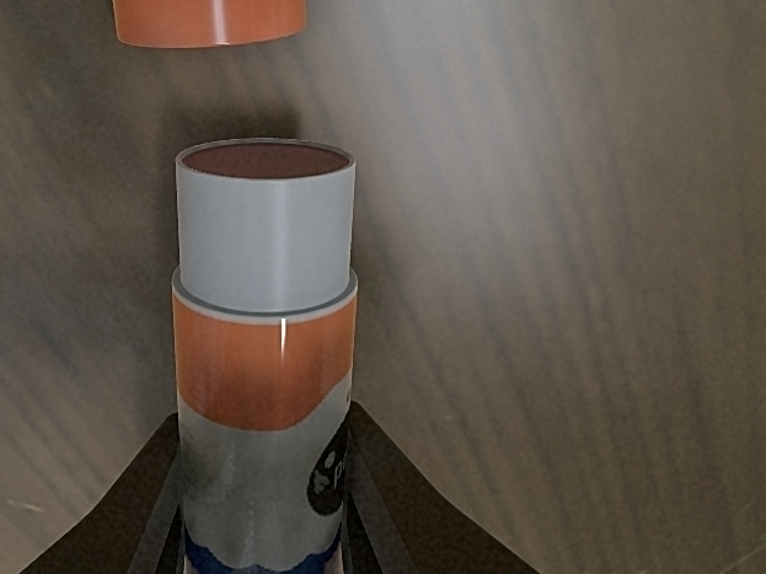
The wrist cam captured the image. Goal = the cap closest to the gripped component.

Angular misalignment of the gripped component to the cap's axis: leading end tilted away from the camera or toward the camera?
Away

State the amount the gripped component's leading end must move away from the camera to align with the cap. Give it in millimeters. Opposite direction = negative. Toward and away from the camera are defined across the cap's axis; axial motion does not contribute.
+14.6

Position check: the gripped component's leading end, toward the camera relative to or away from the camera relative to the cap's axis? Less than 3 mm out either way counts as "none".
Toward
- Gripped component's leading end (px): (265, 156)
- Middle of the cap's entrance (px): (212, 30)
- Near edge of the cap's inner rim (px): (210, 45)
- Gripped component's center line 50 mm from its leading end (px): (263, 456)
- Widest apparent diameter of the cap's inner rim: 175 px
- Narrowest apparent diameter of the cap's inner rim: 27 px
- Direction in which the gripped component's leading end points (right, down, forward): [0.00, -0.93, -0.36]
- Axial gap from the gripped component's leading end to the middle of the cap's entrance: 14.6 mm
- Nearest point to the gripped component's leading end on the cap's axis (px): (219, 128)
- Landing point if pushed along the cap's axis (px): (260, 45)
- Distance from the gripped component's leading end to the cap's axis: 15.9 mm
